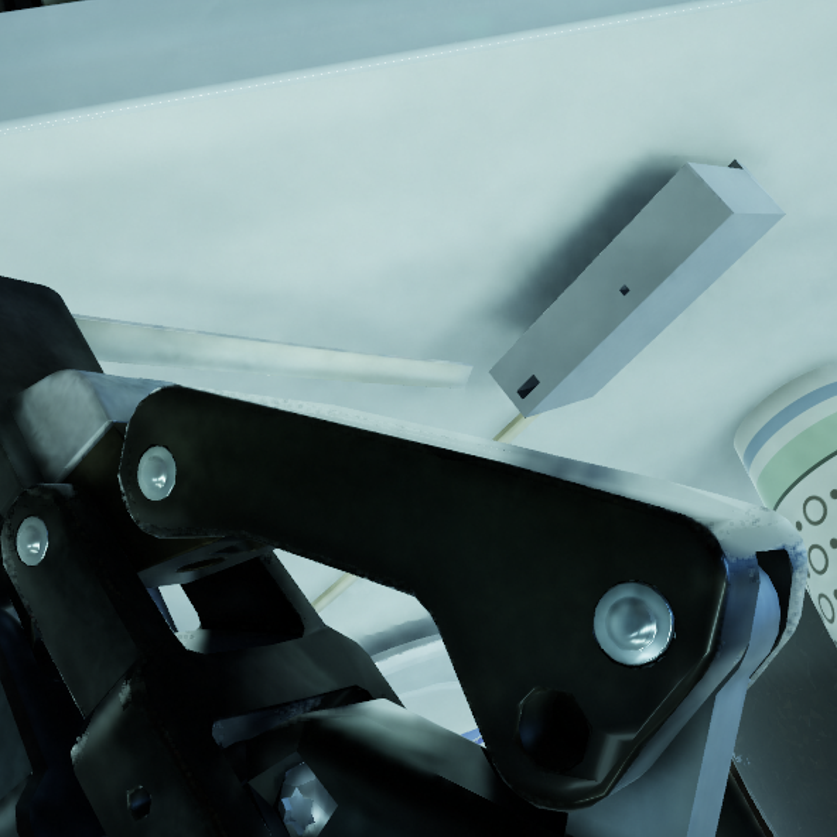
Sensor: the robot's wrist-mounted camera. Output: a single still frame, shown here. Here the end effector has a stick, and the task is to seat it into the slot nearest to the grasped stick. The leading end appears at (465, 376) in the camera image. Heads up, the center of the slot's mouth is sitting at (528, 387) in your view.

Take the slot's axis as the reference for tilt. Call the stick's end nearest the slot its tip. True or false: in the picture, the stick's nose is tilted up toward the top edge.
False

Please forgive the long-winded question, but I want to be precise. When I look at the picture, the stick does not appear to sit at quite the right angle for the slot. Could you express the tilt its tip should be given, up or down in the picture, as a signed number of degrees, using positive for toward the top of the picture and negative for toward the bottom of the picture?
+9°

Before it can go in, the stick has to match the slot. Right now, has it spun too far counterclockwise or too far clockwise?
counterclockwise

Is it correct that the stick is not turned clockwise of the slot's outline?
Yes

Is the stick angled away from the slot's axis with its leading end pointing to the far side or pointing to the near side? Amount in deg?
Far side, 7°

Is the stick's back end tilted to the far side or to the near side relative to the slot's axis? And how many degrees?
Near side, 7°

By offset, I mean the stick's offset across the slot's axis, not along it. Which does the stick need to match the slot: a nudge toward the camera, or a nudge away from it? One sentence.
It needs a nudge away from the camera.

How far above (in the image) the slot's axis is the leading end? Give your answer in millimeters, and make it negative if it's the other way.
7
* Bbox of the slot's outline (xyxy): [516, 374, 540, 399]
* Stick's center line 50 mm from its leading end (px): (357, 363)
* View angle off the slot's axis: 30°
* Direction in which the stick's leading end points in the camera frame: [0.50, 0.02, 0.87]
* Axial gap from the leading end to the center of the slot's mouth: 33 mm
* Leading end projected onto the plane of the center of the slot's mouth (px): (528, 361)
